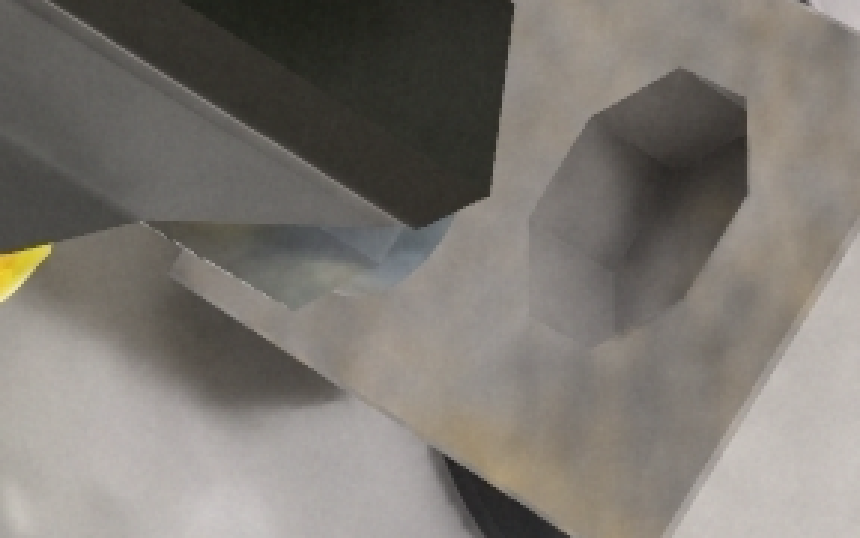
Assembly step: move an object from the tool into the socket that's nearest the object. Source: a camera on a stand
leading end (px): (393, 207)
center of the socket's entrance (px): (635, 206)
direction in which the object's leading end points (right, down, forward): [0.69, 0.43, 0.58]
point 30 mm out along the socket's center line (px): (432, 76)
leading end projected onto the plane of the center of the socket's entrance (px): (496, 272)
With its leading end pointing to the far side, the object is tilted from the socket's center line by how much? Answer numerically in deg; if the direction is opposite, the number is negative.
1
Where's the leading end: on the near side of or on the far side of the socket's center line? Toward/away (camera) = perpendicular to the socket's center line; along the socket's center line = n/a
far side
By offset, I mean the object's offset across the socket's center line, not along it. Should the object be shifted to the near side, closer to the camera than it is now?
Yes
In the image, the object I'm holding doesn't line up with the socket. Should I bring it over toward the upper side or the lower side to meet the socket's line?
upper
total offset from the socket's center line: 2.07 cm
